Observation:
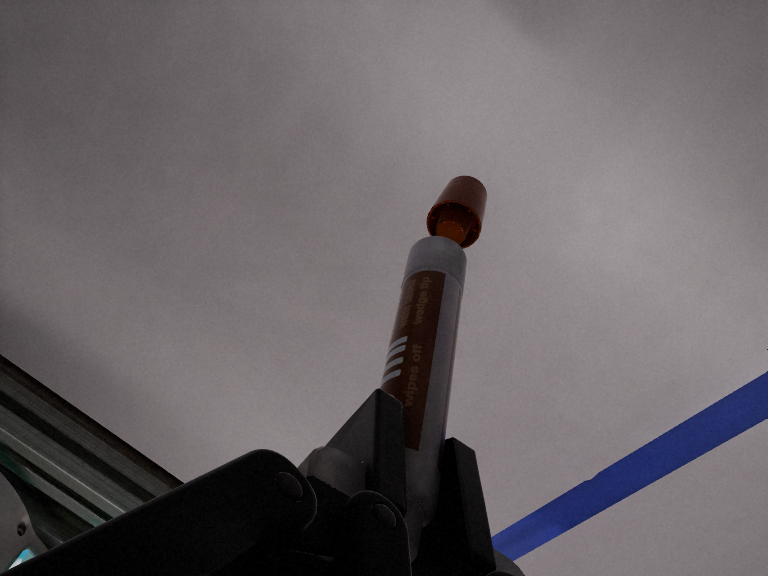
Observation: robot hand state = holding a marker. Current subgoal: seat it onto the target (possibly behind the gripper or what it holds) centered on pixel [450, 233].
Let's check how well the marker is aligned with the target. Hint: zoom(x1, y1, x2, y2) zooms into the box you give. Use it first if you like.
zoom(340, 150, 540, 350)
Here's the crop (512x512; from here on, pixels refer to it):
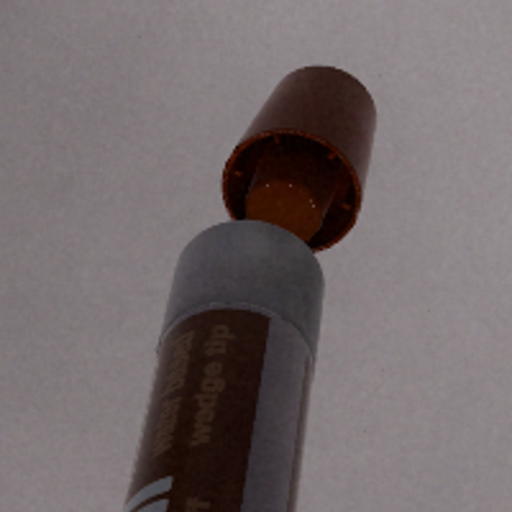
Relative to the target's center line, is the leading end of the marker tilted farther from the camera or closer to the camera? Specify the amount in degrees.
1° closer
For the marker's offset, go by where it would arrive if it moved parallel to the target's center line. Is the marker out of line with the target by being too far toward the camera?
Yes
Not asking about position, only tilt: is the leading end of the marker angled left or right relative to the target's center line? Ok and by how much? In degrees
7° left
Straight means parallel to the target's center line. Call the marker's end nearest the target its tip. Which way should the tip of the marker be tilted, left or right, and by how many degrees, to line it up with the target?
Right, 7 degrees
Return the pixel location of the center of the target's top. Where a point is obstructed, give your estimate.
(282, 213)
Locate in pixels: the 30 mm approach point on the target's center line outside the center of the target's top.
(231, 340)
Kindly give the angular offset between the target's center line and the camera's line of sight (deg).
31
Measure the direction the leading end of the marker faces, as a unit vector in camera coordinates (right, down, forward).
[0.15, -0.60, 0.79]
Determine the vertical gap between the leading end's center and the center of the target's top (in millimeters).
21.6
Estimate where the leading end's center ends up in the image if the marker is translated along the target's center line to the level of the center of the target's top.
(285, 193)
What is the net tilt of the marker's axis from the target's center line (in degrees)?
7
